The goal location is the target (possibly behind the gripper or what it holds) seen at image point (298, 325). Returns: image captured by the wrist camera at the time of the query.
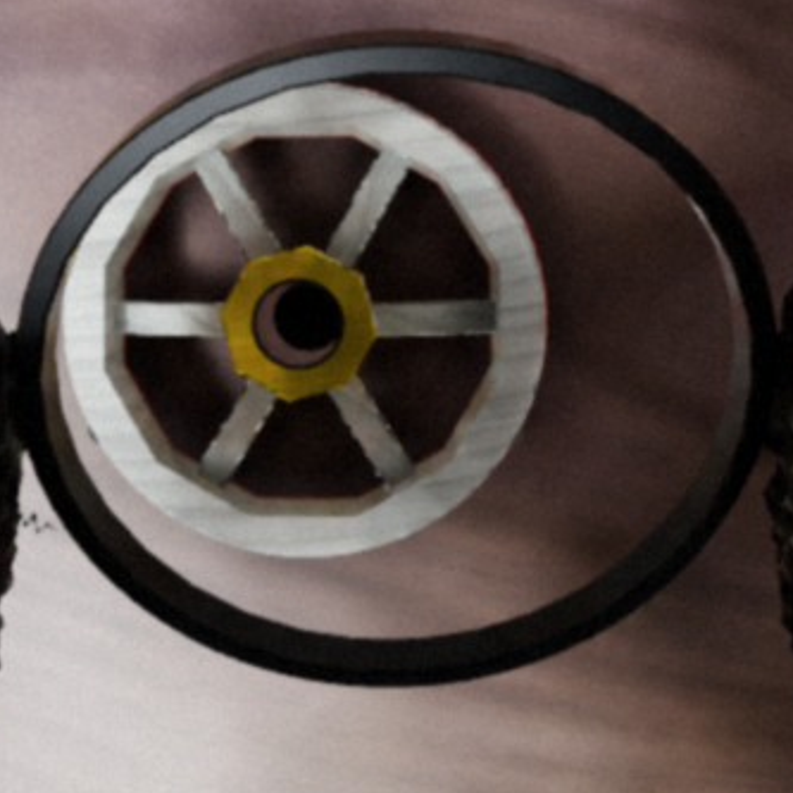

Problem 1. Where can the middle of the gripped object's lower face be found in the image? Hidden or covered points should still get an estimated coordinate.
(397, 393)
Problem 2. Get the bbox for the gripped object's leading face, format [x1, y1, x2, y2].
[31, 30, 757, 651]
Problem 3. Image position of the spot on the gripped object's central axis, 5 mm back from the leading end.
(399, 421)
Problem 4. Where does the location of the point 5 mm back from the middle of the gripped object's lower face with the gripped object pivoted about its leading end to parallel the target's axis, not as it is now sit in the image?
(399, 399)
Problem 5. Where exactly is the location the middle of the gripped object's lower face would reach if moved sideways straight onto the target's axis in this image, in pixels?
(274, 343)
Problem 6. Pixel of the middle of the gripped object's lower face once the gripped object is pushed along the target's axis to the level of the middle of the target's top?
(391, 363)
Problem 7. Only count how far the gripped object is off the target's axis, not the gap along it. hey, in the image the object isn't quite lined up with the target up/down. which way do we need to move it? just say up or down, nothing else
up
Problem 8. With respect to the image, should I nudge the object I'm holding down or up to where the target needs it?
up
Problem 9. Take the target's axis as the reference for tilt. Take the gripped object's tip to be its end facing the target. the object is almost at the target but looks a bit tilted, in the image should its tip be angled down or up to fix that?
its tip should be angled down.
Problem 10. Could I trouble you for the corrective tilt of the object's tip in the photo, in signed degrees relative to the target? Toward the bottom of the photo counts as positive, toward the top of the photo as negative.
+25°
